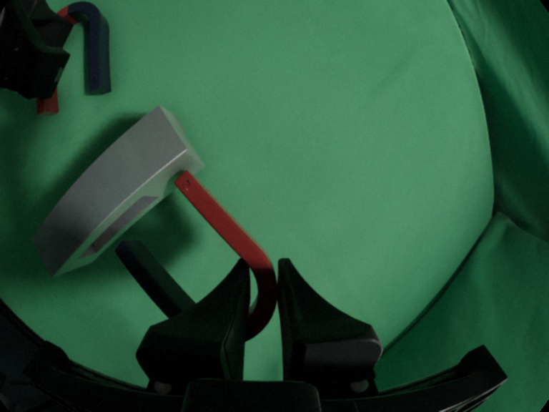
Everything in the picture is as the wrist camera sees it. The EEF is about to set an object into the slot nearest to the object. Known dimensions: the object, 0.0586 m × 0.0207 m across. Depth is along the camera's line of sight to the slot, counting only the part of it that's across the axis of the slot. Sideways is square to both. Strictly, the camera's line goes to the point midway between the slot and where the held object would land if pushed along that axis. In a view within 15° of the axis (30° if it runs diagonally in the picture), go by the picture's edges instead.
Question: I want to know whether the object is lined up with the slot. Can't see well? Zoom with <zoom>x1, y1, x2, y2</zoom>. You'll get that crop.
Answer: <zoom>50, 100, 320, 370</zoom>
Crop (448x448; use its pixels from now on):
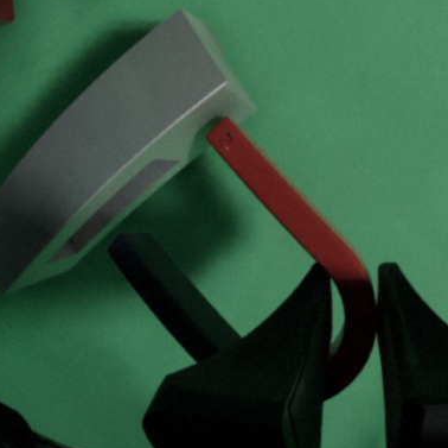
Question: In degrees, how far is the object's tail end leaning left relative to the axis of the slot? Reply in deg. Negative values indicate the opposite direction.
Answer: -4
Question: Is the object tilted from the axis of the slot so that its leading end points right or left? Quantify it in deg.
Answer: left, 4°
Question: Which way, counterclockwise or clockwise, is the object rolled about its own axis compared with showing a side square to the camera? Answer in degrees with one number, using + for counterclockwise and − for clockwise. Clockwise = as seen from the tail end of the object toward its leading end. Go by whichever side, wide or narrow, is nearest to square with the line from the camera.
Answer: 18
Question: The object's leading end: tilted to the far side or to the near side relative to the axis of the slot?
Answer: far side
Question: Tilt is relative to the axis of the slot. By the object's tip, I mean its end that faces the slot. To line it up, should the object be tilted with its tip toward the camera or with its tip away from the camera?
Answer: Tilt it 10° with its tip toward the camera.
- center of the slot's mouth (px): [108, 213]
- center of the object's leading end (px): [173, 187]
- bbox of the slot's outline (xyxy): [44, 158, 180, 264]
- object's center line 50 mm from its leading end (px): [277, 307]
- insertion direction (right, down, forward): [-0.59, -0.81, -0.07]
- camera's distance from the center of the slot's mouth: 13.9 cm
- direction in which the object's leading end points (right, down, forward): [-0.70, -0.71, 0.05]
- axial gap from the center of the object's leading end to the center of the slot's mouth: 7.8 mm
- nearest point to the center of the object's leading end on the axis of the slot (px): [120, 232]
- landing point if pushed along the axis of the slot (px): [160, 167]
